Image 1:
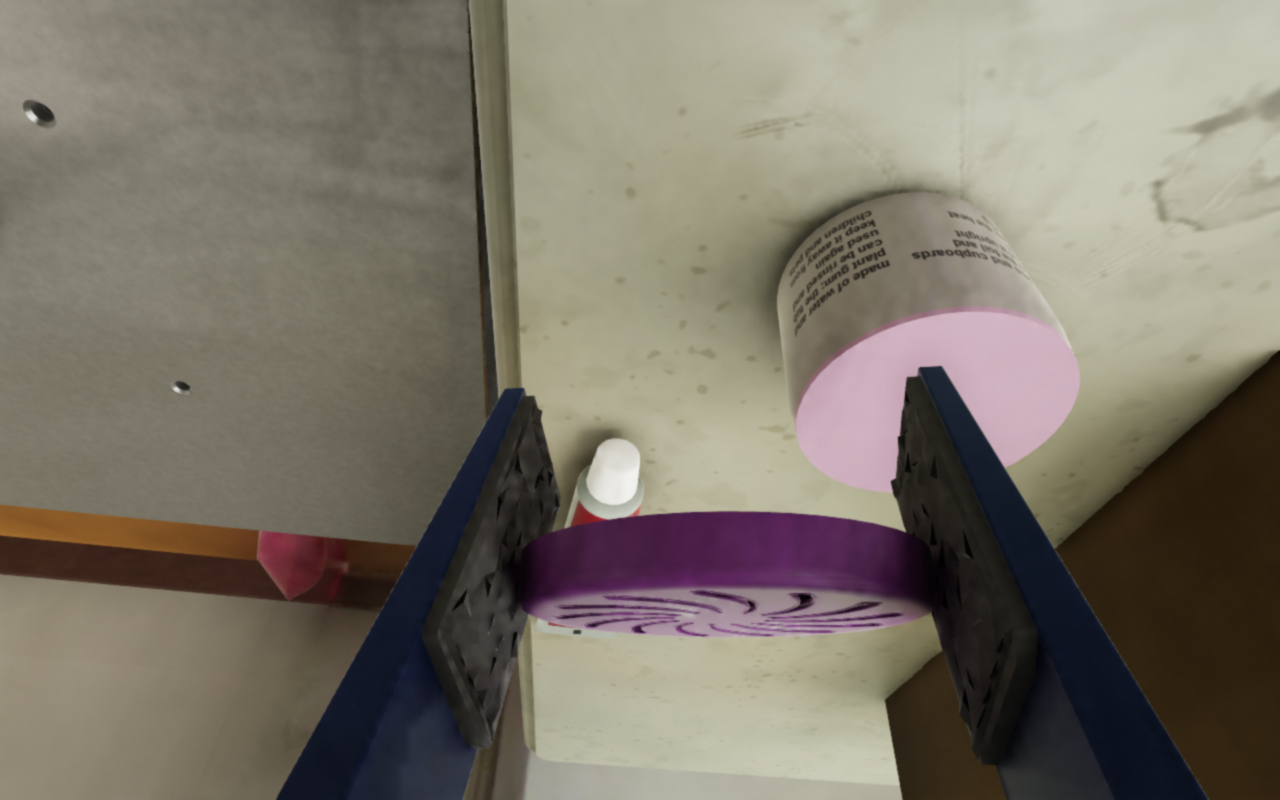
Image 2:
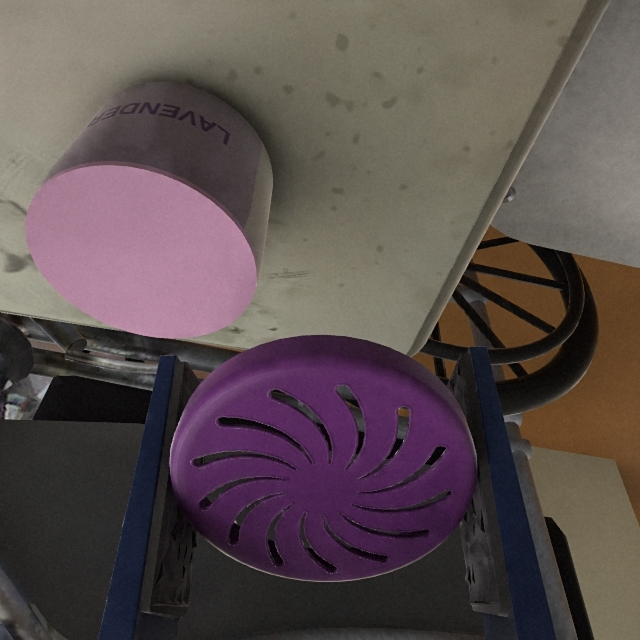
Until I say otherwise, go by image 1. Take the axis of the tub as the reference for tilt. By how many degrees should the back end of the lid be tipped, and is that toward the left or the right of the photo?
5°, toward the right.
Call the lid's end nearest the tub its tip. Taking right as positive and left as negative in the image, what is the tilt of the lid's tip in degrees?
5°
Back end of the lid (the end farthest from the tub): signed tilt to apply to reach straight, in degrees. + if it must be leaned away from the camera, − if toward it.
-18°
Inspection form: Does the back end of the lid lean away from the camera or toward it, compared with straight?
The back end leans 18° away from the camera.
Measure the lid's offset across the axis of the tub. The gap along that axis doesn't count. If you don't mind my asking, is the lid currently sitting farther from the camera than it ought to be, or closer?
closer
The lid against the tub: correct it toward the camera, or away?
away
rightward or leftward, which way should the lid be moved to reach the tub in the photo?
rightward
